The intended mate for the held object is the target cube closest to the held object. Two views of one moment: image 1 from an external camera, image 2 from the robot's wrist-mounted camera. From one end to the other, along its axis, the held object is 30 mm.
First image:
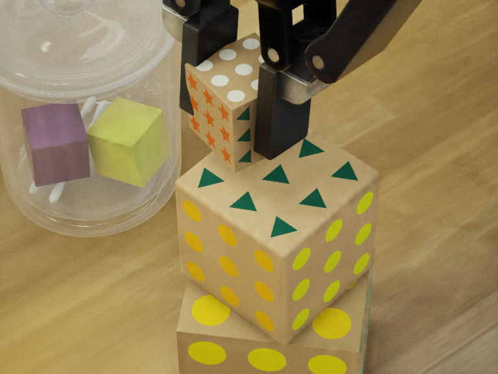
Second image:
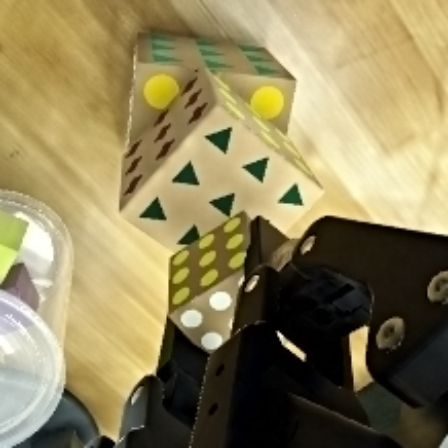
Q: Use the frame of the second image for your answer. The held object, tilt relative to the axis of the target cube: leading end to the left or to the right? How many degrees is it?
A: right, 4 degrees

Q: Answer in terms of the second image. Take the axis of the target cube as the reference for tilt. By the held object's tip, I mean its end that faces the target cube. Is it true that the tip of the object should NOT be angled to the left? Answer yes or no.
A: no

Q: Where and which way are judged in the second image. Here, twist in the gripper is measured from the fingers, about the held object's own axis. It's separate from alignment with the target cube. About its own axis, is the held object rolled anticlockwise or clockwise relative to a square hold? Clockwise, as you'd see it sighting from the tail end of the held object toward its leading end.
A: clockwise

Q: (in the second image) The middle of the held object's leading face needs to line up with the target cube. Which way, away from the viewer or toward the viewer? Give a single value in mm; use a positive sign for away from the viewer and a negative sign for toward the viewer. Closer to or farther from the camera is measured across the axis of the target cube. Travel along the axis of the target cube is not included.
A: -10.7

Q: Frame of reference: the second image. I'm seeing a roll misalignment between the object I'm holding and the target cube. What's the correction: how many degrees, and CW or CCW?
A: 13° CCW

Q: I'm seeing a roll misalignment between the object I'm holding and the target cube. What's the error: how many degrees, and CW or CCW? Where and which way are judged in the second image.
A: 13° CW
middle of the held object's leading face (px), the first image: (245, 133)
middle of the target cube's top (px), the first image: (277, 175)
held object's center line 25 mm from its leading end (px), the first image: (243, 79)
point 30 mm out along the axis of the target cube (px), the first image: (277, 118)
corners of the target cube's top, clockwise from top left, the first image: (173, 180), (271, 101), (381, 171), (283, 256)
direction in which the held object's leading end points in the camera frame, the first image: [0.03, 0.71, 0.70]
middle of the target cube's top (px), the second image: (224, 203)
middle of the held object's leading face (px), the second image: (231, 264)
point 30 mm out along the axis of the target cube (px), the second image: (237, 248)
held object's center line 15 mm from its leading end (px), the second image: (235, 292)
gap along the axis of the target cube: 21.7 mm
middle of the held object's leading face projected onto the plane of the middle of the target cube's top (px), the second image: (222, 231)
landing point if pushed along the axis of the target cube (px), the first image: (246, 174)

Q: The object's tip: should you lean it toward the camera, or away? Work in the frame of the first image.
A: away

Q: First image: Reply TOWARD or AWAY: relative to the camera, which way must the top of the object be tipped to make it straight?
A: TOWARD
